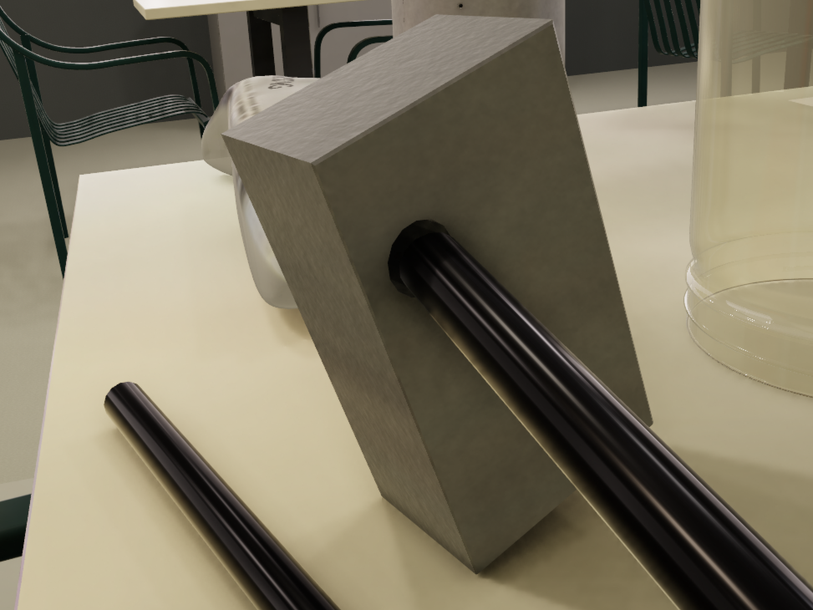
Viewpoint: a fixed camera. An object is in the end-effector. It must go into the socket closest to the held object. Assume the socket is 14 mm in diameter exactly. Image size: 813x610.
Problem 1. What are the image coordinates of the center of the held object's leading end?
(430, 262)
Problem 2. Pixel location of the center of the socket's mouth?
(421, 258)
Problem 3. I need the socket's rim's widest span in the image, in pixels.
80
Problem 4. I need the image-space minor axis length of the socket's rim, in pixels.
62
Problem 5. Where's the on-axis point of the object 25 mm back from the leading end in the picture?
(500, 338)
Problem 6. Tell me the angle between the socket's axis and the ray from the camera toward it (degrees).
39
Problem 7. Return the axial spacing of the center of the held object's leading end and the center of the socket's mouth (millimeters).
2
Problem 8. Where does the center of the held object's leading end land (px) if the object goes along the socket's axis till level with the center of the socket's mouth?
(424, 260)
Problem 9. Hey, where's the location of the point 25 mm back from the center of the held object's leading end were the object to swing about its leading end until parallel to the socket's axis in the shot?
(531, 304)
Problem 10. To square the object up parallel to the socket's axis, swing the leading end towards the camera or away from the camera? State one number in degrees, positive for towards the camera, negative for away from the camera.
5
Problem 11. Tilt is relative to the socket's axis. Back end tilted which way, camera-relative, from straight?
Toward the camera.
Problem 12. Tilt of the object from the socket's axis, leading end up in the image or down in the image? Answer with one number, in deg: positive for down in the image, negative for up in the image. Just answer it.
-15
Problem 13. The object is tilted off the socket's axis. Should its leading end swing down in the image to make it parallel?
Yes
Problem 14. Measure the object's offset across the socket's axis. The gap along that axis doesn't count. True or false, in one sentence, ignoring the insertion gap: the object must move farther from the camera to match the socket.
False, it must not move farther from the camera.
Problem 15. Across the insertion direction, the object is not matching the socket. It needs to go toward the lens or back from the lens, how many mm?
Toward the lens, 1 mm.
